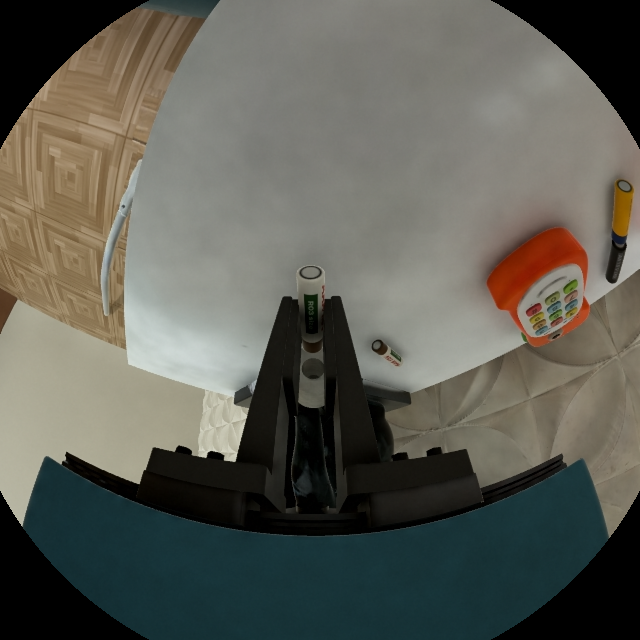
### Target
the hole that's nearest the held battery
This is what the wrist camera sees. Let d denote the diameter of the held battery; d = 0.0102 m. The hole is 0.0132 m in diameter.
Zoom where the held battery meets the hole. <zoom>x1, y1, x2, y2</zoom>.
<zoom>250, 280, 370, 400</zoom>
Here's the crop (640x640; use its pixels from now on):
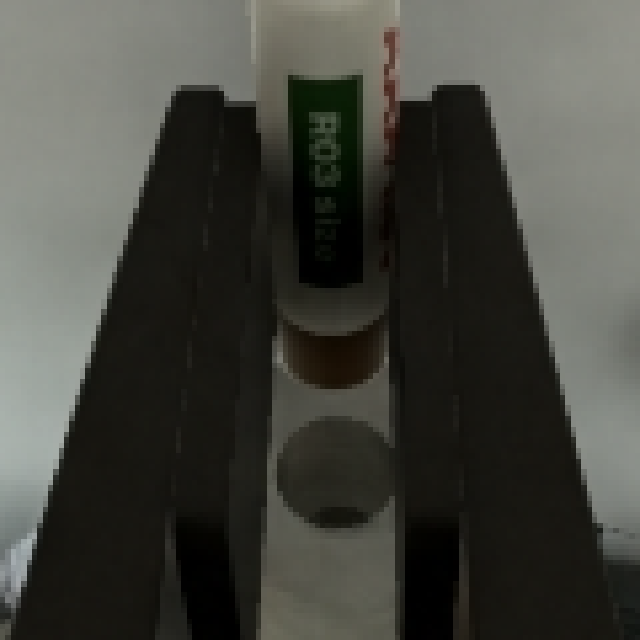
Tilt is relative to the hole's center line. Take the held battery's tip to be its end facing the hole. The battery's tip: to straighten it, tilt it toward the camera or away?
Away, by 7°.
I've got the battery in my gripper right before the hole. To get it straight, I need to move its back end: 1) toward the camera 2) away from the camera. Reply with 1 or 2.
1
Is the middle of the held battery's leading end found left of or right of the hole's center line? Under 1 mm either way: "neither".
neither
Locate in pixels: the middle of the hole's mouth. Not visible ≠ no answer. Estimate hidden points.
[336, 471]
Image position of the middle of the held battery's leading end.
[334, 355]
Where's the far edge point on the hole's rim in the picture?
[334, 416]
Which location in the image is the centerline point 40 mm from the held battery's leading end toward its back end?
[324, 9]
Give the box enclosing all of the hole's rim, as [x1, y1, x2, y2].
[274, 416, 398, 529]
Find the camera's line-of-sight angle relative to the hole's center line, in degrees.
23°
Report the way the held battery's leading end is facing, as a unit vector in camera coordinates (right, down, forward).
[0.00, 0.67, 0.74]
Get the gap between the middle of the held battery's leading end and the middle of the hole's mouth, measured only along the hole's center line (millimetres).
26.4 mm
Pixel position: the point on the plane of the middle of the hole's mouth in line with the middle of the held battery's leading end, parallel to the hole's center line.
[337, 471]
